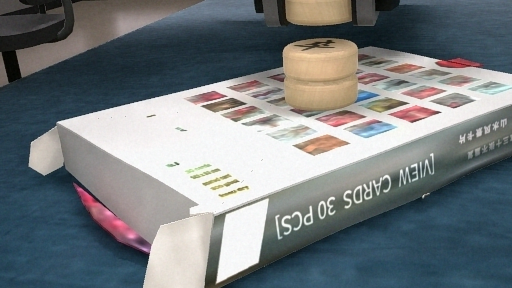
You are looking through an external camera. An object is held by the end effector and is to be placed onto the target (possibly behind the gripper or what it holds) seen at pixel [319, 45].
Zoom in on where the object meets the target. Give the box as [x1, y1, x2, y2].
[250, 0, 400, 150]
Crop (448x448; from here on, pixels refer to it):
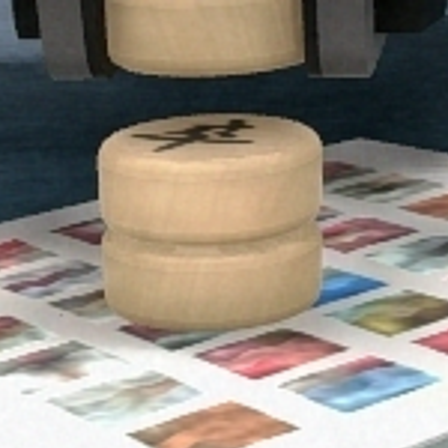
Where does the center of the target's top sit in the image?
[208, 135]
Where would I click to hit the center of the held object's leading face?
[217, 57]
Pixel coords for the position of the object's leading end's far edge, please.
[216, 38]
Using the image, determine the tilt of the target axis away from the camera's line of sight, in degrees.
77
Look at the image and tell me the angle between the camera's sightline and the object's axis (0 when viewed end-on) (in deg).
79
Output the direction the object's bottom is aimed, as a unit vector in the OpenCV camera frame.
[0.07, 0.92, 0.38]
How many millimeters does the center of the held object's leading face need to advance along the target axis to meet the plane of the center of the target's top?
7.7 mm
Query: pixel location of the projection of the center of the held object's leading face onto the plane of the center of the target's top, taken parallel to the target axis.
[219, 123]
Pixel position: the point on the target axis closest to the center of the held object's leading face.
[206, 67]
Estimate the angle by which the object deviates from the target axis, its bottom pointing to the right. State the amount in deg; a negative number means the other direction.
0
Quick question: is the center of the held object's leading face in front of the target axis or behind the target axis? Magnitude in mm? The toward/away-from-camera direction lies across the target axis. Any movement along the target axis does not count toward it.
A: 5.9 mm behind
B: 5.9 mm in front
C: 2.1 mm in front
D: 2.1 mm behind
A
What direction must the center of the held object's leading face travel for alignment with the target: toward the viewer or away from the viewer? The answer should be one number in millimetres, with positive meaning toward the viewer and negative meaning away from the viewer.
5.9
